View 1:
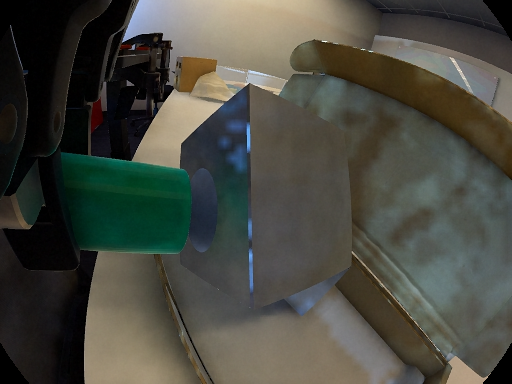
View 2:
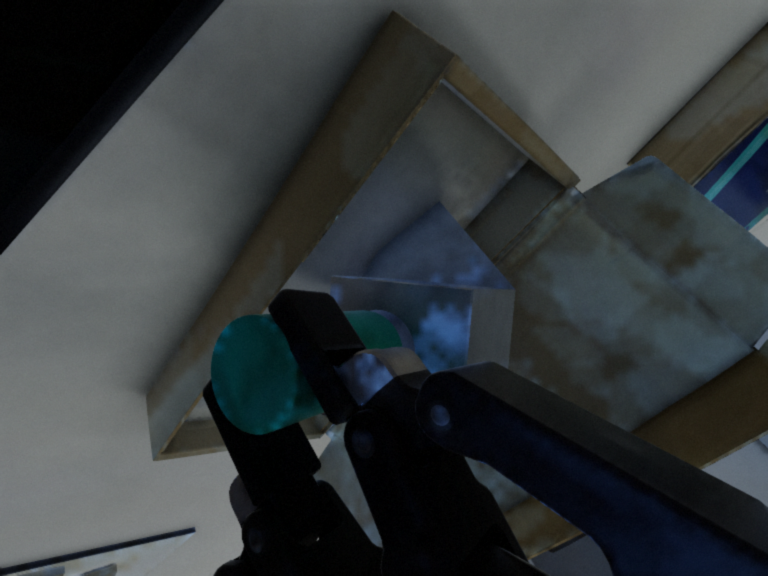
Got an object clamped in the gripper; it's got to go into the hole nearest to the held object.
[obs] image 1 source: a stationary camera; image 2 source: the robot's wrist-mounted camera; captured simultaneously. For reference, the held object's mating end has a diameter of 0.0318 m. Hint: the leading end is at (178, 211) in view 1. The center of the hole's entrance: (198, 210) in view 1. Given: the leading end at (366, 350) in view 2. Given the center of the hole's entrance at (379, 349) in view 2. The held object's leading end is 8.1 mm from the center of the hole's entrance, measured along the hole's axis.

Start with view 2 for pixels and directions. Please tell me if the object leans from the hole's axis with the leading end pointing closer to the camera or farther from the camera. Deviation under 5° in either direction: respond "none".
none
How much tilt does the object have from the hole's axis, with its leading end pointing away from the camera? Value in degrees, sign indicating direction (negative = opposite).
+4
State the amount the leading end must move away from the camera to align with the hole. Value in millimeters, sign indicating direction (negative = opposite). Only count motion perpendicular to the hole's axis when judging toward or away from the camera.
0
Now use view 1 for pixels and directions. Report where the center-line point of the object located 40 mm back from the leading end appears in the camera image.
(72, 200)
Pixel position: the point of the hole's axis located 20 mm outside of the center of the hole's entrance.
(147, 209)
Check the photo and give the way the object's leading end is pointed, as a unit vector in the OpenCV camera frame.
[0.80, 0.11, 0.59]
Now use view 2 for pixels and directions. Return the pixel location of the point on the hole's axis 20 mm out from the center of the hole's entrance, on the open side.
(349, 356)
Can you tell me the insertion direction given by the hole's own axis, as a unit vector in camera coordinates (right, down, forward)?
[0.53, 0.01, 0.85]
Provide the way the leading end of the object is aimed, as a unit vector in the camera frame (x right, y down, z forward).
[0.47, 0.02, 0.88]
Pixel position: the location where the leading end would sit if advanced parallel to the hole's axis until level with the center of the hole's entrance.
(377, 348)
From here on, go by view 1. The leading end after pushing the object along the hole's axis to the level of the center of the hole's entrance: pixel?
(198, 211)
